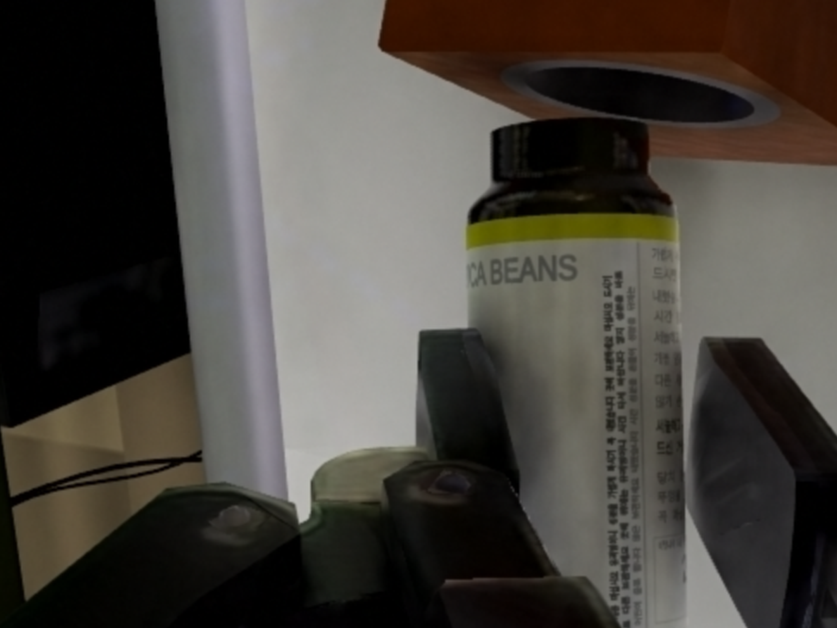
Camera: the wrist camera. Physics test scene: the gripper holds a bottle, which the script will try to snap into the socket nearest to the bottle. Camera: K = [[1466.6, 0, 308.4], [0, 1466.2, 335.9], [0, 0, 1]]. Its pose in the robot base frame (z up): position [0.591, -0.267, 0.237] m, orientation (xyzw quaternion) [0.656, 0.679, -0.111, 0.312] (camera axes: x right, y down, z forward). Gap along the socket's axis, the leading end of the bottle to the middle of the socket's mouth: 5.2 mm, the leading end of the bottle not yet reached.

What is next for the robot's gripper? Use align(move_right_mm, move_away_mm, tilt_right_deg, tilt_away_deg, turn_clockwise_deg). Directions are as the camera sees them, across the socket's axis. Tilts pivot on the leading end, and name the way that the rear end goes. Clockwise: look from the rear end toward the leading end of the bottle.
align(7.0, 0.1, -11, -1, 0)
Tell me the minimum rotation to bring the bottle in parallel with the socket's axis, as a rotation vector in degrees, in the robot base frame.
[3, -5, -9]
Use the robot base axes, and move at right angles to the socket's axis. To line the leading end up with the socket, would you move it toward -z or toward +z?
-z
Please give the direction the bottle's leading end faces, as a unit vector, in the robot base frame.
[-0.95, -0.15, -0.27]
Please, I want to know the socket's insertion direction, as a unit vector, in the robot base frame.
[-0.93, 0.02, -0.36]
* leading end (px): (568, 131)
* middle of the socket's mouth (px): (637, 96)
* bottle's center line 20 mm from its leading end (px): (572, 303)
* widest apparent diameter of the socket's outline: 231 px
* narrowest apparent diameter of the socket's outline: 46 px
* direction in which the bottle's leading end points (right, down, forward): [-0.02, -1.00, 0.03]
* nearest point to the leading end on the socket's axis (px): (629, 140)
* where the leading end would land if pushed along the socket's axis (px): (576, 87)
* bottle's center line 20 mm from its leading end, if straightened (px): (538, 301)
